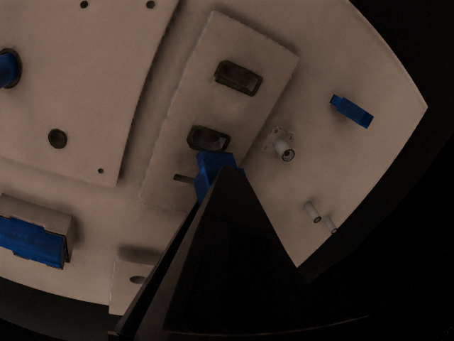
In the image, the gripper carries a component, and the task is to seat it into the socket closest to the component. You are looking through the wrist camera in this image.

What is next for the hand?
Tilt the component's back end 22° toward the camera, pivoting on its leading end. Then slide it straight in.
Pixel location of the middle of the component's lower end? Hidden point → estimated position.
(212, 156)
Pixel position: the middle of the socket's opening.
(207, 141)
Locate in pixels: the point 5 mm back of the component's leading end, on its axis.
(215, 165)
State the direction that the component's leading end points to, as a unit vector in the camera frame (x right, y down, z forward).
[-0.28, -0.83, 0.49]
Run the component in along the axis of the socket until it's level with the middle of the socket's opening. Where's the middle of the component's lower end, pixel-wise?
(208, 142)
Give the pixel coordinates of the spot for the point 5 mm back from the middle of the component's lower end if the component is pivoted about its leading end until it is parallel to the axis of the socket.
(214, 162)
